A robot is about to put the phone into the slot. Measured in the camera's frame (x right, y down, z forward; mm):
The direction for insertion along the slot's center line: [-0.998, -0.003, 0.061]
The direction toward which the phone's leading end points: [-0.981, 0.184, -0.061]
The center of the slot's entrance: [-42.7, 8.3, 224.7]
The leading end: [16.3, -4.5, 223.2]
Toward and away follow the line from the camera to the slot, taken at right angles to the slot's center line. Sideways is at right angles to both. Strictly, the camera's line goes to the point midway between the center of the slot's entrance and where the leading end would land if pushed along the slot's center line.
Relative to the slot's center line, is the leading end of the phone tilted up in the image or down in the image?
down
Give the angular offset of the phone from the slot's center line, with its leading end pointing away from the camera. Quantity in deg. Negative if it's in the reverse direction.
-7
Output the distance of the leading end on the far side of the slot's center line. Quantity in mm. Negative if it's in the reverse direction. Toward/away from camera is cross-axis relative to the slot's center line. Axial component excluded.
2.0
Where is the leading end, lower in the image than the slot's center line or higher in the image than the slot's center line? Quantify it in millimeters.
higher, 13.0 mm
